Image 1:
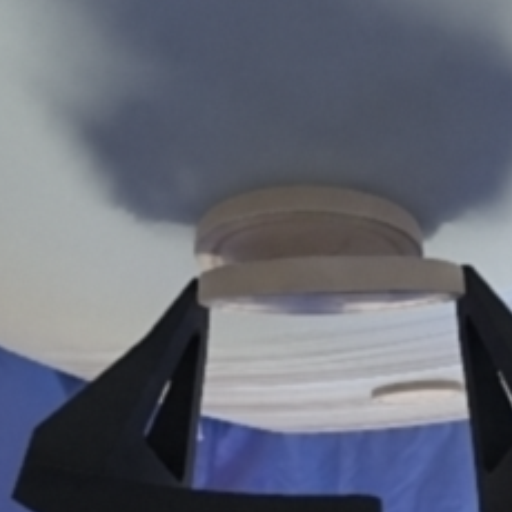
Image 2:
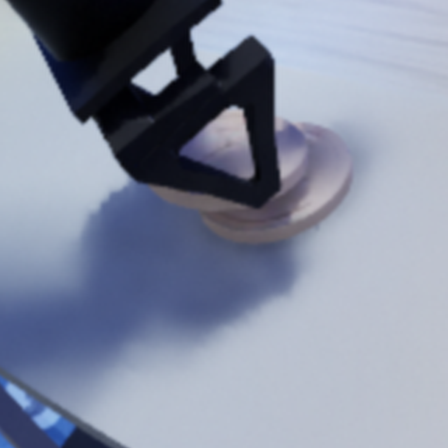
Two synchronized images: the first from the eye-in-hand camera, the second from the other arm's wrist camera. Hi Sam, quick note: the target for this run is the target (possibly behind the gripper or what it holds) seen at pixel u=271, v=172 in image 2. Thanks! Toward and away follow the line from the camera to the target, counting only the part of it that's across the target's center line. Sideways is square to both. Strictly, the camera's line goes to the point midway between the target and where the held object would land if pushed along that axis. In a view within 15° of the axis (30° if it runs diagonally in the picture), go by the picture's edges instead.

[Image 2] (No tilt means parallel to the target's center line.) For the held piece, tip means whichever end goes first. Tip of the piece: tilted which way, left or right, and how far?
14° to the left
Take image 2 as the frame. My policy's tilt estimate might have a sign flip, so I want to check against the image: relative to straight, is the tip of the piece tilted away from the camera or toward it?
The tip is tilted toward the camera.
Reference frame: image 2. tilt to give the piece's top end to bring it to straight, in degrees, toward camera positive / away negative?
+5°
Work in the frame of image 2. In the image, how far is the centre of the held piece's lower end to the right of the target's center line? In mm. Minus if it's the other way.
-19.3
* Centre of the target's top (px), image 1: (308, 266)
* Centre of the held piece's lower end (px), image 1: (330, 278)
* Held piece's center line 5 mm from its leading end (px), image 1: (331, 294)
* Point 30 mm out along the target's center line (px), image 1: (305, 350)
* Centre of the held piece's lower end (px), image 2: (226, 164)
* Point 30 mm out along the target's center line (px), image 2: (256, 124)
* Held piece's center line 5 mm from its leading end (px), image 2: (225, 155)
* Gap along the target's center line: 11.7 mm
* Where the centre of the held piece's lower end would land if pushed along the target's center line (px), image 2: (232, 182)
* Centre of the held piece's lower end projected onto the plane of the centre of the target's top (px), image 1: (330, 243)
